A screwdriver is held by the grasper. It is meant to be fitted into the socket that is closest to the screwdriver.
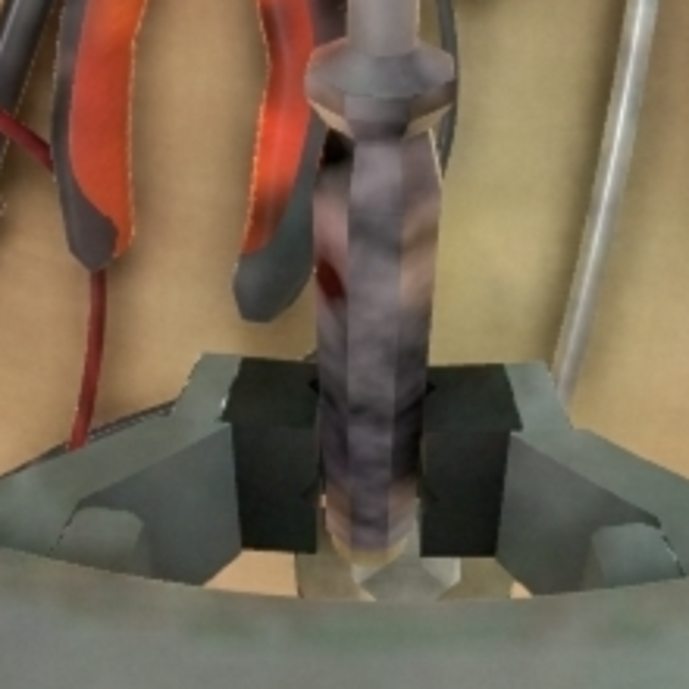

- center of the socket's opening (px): [405, 560]
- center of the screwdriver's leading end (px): [369, 540]
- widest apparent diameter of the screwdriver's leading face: 73 px
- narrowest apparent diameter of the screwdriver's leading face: 57 px
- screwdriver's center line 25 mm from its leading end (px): [371, 437]
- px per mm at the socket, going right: 6.7
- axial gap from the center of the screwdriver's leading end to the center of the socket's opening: 10.7 mm
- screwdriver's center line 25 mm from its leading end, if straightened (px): [369, 433]
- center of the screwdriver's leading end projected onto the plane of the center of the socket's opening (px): [369, 574]

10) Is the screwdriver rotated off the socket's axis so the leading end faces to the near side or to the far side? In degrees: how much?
1 deg to the far side

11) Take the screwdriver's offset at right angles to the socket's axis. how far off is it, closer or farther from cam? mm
closer, 2.8 mm

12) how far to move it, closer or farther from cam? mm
farther, 2.8 mm

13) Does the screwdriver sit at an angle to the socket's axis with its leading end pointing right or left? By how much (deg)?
1 deg left

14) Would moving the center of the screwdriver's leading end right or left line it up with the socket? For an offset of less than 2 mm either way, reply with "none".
right

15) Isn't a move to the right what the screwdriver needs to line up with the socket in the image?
Yes
